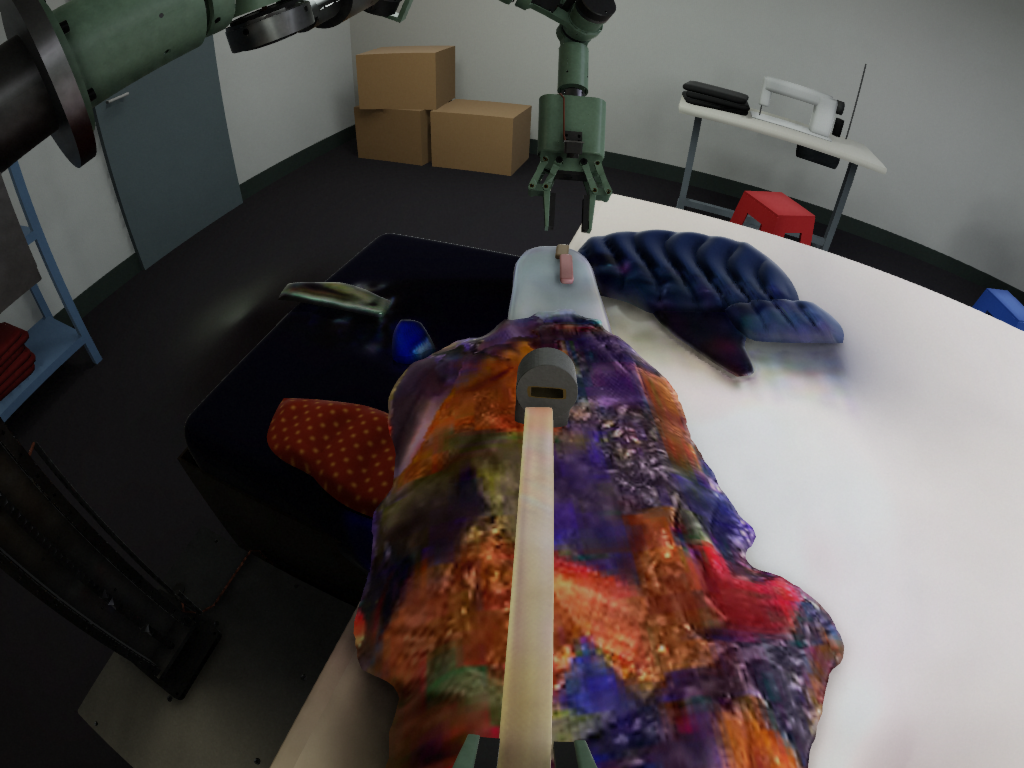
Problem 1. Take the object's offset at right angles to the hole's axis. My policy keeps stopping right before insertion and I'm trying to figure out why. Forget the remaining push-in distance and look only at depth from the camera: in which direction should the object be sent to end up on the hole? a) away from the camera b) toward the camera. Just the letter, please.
a
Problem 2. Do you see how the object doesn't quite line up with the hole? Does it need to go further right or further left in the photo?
It needs to go further right.
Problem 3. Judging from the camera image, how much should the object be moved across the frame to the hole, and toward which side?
6 mm toward the right
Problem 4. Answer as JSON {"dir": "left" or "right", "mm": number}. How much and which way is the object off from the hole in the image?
{"dir": "left", "mm": 6}
